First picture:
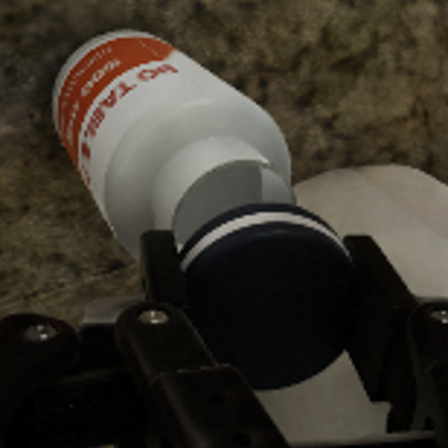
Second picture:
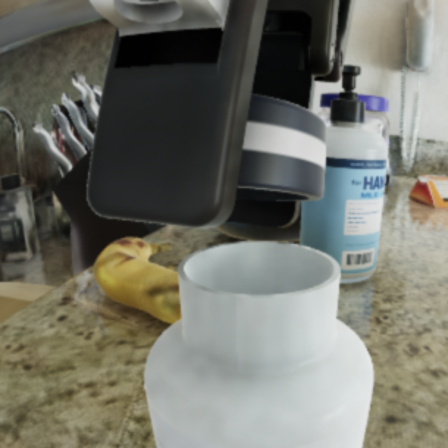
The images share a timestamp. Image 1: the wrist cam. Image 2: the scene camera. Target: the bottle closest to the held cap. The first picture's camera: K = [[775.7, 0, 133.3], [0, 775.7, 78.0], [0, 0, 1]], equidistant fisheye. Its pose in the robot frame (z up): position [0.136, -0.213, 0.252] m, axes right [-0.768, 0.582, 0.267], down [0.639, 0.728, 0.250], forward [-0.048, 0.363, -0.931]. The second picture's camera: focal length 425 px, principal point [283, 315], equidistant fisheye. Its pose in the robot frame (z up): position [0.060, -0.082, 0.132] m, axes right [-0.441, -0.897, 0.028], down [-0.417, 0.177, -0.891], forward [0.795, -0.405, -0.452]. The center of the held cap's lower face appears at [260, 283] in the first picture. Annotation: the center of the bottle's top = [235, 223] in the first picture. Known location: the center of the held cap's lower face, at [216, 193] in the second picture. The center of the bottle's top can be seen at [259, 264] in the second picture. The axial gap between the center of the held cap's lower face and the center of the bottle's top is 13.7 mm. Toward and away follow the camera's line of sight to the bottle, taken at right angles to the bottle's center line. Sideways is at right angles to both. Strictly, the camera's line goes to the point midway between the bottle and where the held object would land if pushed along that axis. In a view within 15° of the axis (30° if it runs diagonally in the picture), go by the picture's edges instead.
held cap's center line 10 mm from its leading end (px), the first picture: [267, 307]
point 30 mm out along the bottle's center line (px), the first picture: [293, 286]
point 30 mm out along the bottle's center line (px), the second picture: [261, 107]
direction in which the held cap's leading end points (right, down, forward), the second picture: [-0.06, 0.98, 0.21]
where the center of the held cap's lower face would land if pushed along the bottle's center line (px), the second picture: [218, 261]
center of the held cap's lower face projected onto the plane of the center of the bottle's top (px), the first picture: [236, 255]
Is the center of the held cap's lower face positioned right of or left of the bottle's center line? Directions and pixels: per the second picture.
left
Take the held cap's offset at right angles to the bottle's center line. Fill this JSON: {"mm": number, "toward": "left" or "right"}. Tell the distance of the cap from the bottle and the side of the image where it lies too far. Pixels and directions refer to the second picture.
{"mm": 8, "toward": "left"}
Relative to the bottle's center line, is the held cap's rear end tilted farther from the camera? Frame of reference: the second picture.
yes
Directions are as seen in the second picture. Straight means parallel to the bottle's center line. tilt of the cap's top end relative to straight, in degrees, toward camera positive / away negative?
-14°
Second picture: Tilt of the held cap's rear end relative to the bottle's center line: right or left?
right
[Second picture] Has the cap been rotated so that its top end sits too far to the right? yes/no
yes
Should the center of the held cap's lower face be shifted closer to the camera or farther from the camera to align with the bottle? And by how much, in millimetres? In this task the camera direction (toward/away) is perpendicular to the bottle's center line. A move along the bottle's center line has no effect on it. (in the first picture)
7 mm closer
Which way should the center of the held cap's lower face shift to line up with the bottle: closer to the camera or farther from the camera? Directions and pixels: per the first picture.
closer
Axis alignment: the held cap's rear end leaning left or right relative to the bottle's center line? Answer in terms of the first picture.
left
